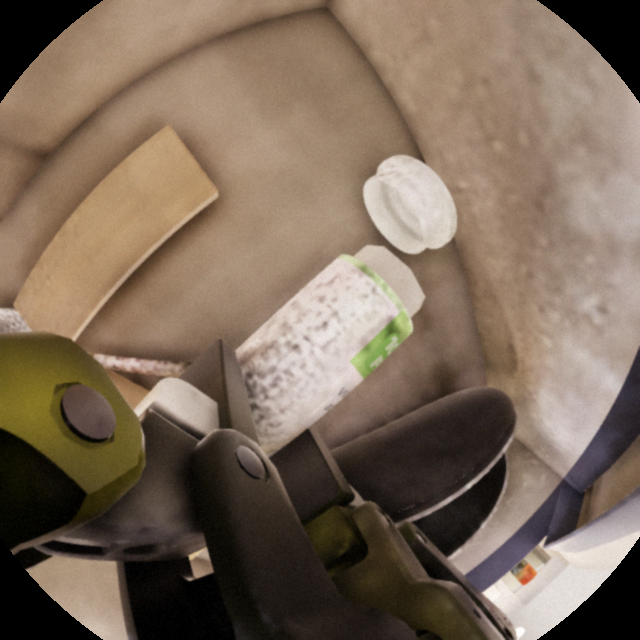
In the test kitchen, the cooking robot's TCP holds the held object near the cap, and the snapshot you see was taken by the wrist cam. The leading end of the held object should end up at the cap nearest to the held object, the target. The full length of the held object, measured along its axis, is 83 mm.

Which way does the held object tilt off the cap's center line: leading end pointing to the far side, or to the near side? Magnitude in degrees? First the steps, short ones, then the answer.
If it were straight, the held object would be seen about 69° from end-on
It's seen about 69° from end-on
Its back end leans 69 - 69 = 0°
So: 0 degrees
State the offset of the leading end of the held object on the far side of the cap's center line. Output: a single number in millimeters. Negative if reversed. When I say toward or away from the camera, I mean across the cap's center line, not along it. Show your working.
Leading end at (394, 276), cap at (392, 217)
Gap along the axis ≈ 13.4 mm
Pushed straight in, it lands at (426, 252)
Its miss has a component of 7.4 px to the near side
Scale that way ≈ 1.52 px/mm
Offset = 7.4 / 1.52 = 4.9 mm
So: -4.9
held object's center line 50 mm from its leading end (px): (262, 395)
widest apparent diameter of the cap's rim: 85 px
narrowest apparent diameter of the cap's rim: 40 px
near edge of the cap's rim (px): (408, 200)
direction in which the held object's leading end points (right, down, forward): [0.75, -0.66, 0.05]
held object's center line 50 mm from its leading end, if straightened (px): (251, 382)
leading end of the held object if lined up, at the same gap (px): (359, 238)
